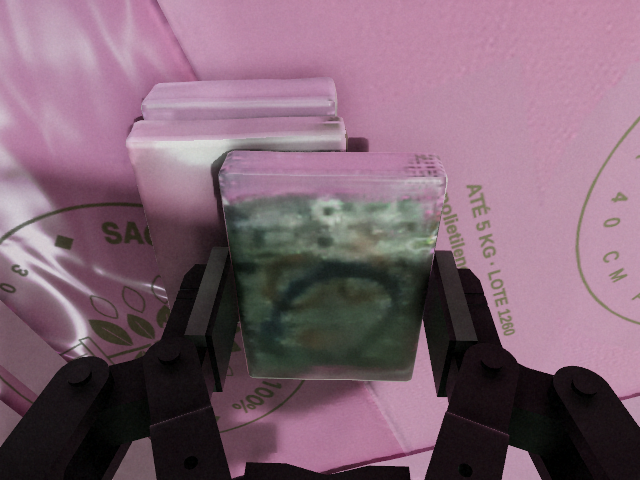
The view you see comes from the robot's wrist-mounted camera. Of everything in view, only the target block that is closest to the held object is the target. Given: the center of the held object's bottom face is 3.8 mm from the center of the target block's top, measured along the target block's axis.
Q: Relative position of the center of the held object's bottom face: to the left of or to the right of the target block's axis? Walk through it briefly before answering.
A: Leading end at [331, 265], target block at [249, 244]
Gap along the axis ≈ 3.8 mm
Pushed straight on, it lands at [330, 257]
Its miss has a component of 81.6 px right
Scale that way ≈ 3.21 px/mm
Offset = 81.6 / 3.21 = 25.4 mm
Answer: Right
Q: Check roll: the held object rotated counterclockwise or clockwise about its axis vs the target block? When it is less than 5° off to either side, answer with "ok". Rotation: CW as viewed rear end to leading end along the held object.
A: ok
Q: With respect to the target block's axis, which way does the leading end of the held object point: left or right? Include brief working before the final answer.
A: Leading end at [331, 265]
10 mm back along its center line: [331, 287]
If it were straight, that would be at [333, 287]
The difference has a component of 2.4 px left
At about 3.38 px/mm, that's 2.4 / 3.38 = 0.7 mm
Its rear end leans asin(0.7 / 10) = 4° that way, so its leading end points right
Answer: Right
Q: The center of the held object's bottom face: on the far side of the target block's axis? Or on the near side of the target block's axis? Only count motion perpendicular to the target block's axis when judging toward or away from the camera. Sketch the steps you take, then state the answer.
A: Leading end at [331, 265], target block at [249, 244]
Gap along the axis ≈ 3.8 mm
Pushed straight on, it lands at [330, 257]
Its miss has a component of 12.8 px to the far side
Scale that way ≈ 2.5 px/mm
Offset = 12.8 / 2.5 = 5.1 mm
Answer: Far side
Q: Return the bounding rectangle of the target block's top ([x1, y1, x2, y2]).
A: [120, 133, 349, 328]
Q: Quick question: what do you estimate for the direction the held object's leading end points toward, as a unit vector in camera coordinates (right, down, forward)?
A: [0.03, -0.62, 0.79]
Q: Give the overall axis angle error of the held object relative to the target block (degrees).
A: 4°
